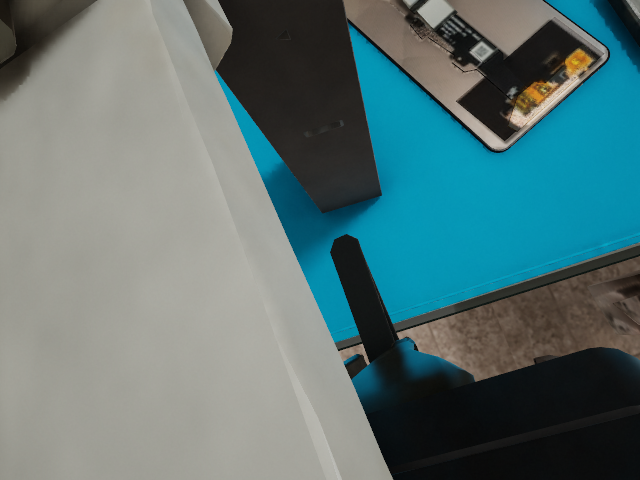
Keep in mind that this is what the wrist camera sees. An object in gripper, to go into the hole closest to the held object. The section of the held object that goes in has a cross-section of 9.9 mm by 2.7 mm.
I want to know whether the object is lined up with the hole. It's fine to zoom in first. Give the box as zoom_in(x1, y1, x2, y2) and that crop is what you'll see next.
zoom_in(140, 100, 510, 470)
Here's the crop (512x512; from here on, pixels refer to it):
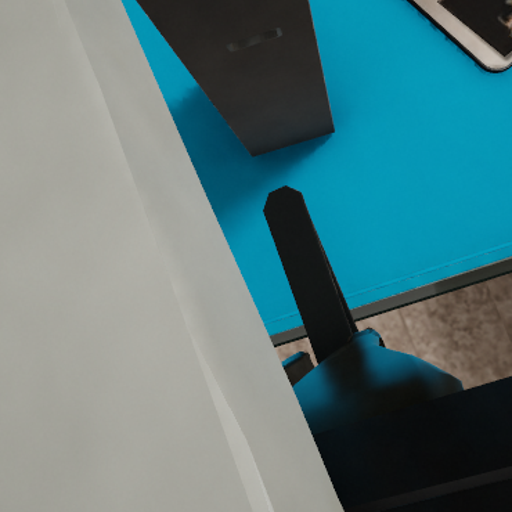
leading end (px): (278, 187)
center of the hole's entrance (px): (254, 40)
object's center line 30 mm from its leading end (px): (330, 323)
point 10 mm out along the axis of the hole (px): (265, 79)
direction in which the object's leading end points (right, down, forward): [-0.35, -0.93, 0.15]
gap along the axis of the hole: 34.6 mm
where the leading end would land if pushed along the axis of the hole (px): (239, 44)
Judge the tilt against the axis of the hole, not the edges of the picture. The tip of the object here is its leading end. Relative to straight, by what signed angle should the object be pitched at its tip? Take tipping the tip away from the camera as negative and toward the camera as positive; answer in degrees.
-6.0°
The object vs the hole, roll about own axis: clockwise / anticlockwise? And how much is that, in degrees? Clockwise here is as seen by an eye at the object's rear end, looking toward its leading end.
anticlockwise, 15.8°
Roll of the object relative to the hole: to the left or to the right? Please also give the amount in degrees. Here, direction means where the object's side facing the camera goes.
left, 15.8°
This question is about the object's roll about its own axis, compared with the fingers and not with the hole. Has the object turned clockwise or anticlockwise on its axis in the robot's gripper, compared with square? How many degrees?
anticlockwise, 6.3°
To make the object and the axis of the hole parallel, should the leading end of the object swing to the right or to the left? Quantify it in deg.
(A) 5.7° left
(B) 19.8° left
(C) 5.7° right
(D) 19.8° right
C
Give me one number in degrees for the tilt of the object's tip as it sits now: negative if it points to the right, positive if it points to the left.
+5.7°
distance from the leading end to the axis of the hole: 3.4 mm
